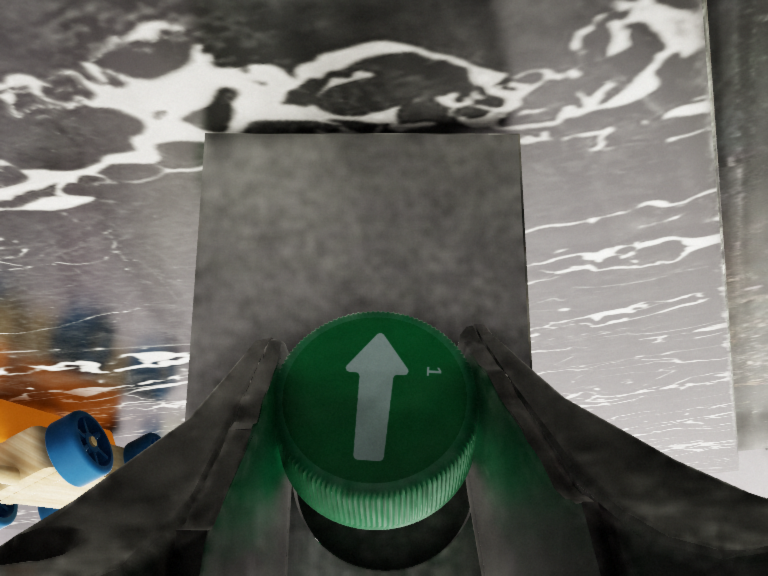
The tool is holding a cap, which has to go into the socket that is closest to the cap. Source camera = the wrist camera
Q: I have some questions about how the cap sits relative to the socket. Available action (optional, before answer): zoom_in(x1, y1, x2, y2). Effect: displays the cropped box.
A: zoom_in(200, 206, 570, 576)
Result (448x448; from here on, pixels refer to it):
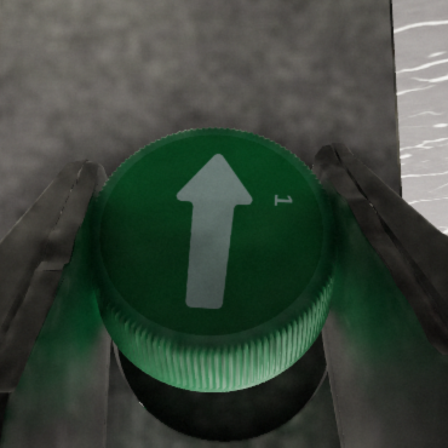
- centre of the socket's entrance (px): (224, 323)
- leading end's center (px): (214, 276)
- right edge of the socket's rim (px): (336, 324)
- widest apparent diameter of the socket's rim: 228 px
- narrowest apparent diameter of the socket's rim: 224 px
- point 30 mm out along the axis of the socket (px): (225, 292)

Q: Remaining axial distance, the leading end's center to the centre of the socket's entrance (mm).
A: Can't tell exactly when looking along the axis: probably 14 to 32 mm. A side view would help.
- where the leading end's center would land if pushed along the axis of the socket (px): (215, 302)

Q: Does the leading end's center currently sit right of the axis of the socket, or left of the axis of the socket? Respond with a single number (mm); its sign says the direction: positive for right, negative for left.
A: -1

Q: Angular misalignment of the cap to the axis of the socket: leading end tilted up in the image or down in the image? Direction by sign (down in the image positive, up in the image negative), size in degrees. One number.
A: +15

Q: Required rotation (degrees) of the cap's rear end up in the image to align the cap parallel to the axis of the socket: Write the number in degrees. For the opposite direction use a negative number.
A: -15

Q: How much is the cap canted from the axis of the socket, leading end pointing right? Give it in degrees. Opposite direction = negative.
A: +2

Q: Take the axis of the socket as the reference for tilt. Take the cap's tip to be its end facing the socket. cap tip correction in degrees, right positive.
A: -2

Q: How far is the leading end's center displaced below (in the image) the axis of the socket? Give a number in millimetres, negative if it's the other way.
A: -3

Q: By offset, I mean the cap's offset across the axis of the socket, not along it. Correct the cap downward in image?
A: Yes
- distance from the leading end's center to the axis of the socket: 3 mm
